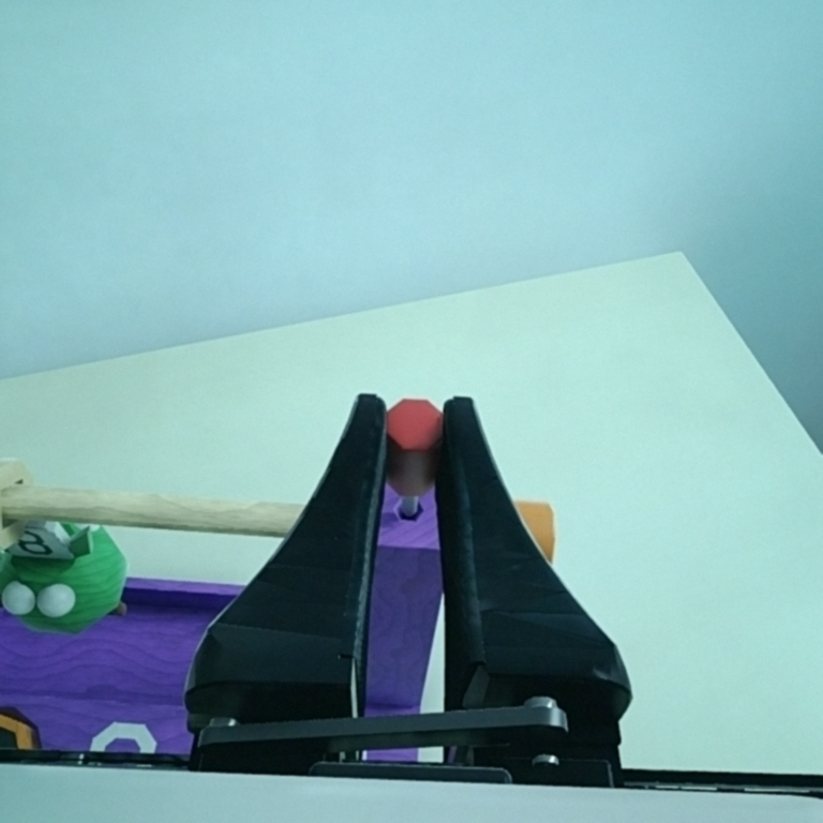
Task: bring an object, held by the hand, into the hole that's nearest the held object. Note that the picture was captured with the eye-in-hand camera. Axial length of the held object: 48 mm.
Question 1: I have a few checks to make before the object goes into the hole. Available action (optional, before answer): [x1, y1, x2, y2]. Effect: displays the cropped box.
[350, 430, 460, 540]
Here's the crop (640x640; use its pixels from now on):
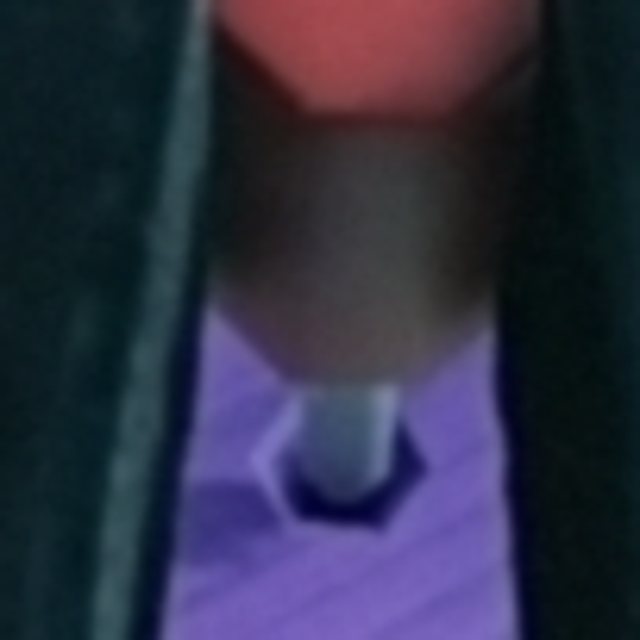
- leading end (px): [342, 481]
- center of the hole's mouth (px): [337, 462]
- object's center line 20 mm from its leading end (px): [355, 291]
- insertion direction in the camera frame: [-0.04, 0.57, 0.82]
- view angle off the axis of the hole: 27 deg
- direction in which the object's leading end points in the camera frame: [-0.03, 0.51, 0.86]
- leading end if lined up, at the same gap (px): [339, 446]
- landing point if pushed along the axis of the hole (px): [341, 497]
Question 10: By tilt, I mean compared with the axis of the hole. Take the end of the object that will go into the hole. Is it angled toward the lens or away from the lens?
Away from the lens
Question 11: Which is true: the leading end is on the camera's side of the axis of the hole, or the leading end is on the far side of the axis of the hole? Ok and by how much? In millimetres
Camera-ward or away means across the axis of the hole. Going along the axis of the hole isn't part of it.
2 mm to the camera's side
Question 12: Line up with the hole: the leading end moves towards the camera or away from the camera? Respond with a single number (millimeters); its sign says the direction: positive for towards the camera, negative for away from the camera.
-2
